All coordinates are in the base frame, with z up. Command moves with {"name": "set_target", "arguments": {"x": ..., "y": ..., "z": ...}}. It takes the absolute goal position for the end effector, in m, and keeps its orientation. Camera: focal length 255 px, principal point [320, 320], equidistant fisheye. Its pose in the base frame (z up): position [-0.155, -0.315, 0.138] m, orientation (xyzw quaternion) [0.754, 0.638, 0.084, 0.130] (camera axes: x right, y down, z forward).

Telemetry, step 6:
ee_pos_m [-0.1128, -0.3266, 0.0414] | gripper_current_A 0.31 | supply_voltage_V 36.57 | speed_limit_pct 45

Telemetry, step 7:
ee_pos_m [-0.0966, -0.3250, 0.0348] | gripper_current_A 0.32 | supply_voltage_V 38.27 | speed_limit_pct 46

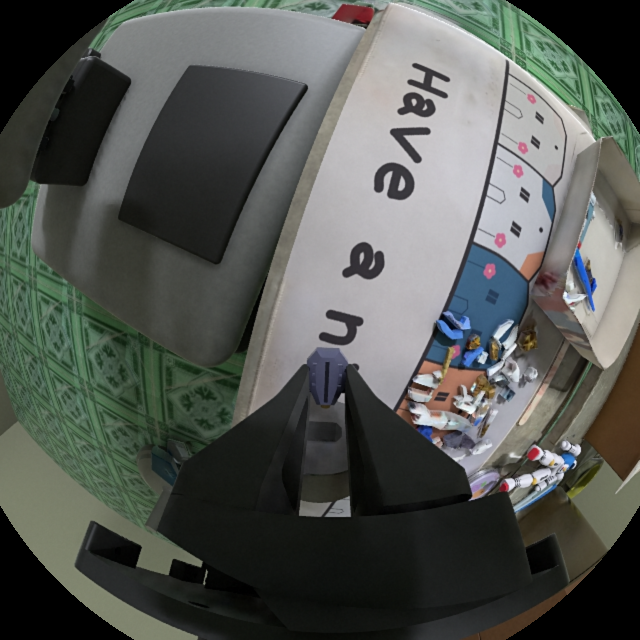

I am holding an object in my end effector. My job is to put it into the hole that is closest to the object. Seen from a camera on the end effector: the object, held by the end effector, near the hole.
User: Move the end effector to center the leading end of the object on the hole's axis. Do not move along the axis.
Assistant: {"name": "set_target", "arguments": {"x": -0.0970, "y": -0.3269, "z": 0.0321}}
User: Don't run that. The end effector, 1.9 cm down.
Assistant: {"name": "set_target", "arguments": {"x": -0.0966, "y": -0.3250, "z": 0.0158}}
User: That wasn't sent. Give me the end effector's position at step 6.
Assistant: [-0.1128, -0.3266, 0.0414]
